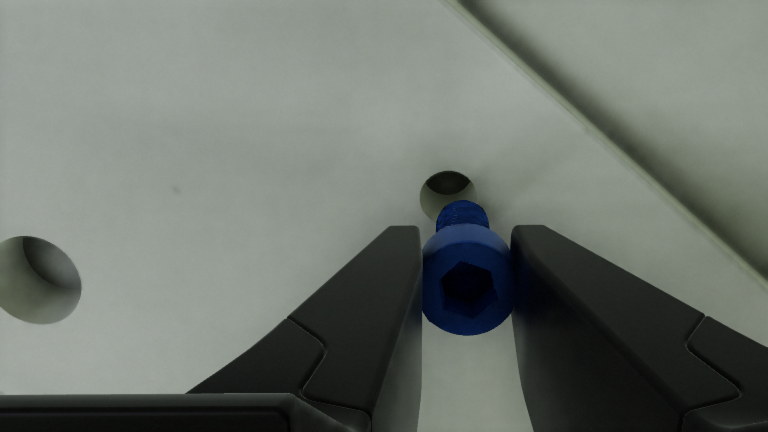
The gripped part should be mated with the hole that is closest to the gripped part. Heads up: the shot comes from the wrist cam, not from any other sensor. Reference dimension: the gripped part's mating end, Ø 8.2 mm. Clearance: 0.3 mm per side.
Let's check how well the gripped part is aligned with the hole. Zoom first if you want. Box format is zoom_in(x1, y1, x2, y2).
zoom_in(320, 110, 570, 360)
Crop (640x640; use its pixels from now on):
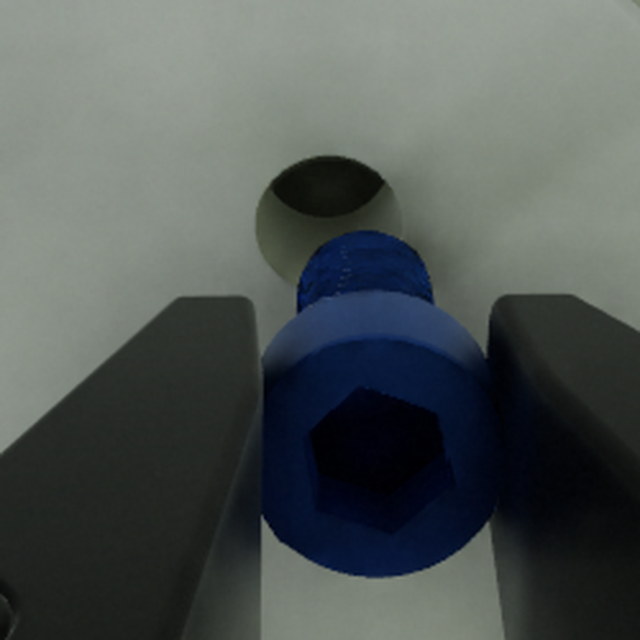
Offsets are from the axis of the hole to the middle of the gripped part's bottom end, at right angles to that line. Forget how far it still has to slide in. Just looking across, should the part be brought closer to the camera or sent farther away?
closer
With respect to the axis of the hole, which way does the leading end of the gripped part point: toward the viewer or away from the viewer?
away
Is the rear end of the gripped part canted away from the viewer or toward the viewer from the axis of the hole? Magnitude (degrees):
5° toward
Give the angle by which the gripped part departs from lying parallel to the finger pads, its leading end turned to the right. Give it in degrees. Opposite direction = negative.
3
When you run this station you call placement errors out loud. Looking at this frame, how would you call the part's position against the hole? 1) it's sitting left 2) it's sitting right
2
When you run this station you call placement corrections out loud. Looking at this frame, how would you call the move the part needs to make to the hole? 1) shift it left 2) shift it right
1
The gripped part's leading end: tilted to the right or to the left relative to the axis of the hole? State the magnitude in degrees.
0°
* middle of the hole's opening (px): [328, 225]
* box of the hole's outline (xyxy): [257, 157, 399, 292]
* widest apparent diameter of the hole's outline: 143 px
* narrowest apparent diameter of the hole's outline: 134 px
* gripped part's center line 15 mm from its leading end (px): [370, 371]
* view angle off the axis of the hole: 20°
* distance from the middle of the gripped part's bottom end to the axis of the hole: 4 mm
